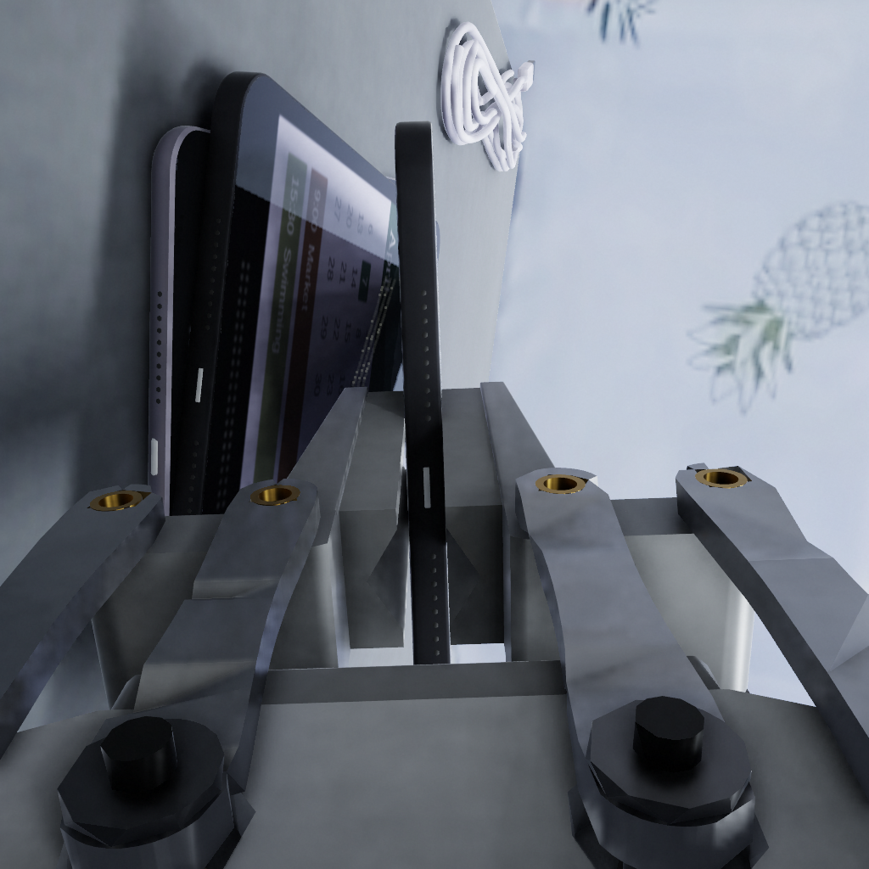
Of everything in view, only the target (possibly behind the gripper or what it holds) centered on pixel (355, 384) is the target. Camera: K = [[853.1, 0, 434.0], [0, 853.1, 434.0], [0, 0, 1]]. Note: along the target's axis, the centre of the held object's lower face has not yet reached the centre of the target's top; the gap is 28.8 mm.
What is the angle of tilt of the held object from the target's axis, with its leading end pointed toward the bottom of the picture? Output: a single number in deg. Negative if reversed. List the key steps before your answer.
Leading end at (420, 459)
10 mm back along its center line: (455, 458)
If it were straight, that would be at (454, 464)
The difference has a component of 6.2 px toward the top of the picture
At about 3.51 px/mm, that's 6.2 / 3.51 = 1.8 mm
Its rear end leans asin(1.8 / 10) = 10° that way, so its leading end points toward the bottom of the picture
Final answer: 10
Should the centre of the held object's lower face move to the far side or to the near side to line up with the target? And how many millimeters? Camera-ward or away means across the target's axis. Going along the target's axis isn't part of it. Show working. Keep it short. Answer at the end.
Leading end at (420, 459), target at (355, 384)
Gap along the axis ≈ 28.8 mm
Pushed straight on, it lands at (325, 444)
Its miss has a component of 20.5 px to the near side
Scale that way ≈ 1.02 px/mm
Offset = 20.5 / 1.02 = 20.1 mm
Final answer: 20.1 mm to the far side
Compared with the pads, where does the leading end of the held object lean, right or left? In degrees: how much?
90° left
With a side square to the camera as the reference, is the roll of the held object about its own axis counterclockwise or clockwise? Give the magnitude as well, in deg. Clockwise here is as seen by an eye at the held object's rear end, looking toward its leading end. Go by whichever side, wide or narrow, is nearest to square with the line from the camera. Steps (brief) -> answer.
Across its leading end, its midline runs from (412, 226) to (429, 689)
Square to the camera, that would run from (412, 229) to (428, 693)
So it's rolled about 3° counterclockwise
Final answer: 3° counterclockwise
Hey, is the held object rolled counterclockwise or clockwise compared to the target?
clockwise
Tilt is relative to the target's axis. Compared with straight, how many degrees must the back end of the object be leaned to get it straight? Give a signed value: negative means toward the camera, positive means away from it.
-11°
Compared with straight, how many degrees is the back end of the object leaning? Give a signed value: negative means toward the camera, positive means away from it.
+11°
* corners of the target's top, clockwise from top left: (246, 52), (443, 224), (404, 535), (180, 699)
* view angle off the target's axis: 73°
